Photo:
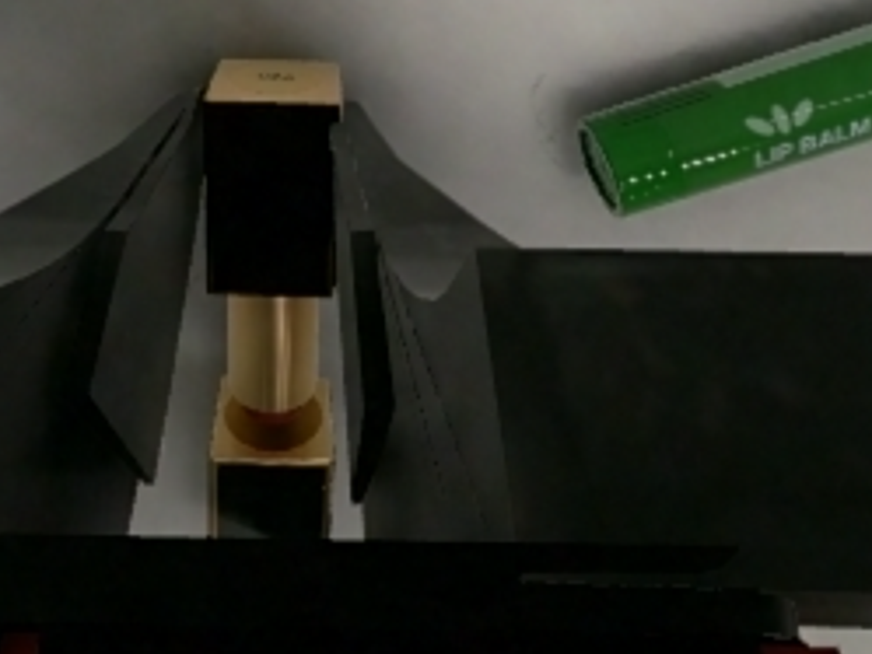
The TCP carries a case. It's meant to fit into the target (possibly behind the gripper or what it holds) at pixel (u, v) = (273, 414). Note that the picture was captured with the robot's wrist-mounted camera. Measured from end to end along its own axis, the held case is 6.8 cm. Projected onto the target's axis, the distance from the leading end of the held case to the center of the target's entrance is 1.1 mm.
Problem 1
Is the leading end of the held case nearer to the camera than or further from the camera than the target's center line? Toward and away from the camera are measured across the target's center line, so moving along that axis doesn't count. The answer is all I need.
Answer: Further

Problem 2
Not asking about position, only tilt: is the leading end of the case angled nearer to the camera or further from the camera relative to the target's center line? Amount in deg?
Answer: 1° further

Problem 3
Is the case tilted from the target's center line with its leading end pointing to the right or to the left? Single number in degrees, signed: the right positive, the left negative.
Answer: +1
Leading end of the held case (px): (272, 403)
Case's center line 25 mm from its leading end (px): (273, 292)
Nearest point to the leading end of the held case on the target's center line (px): (273, 409)
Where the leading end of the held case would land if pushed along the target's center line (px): (272, 408)
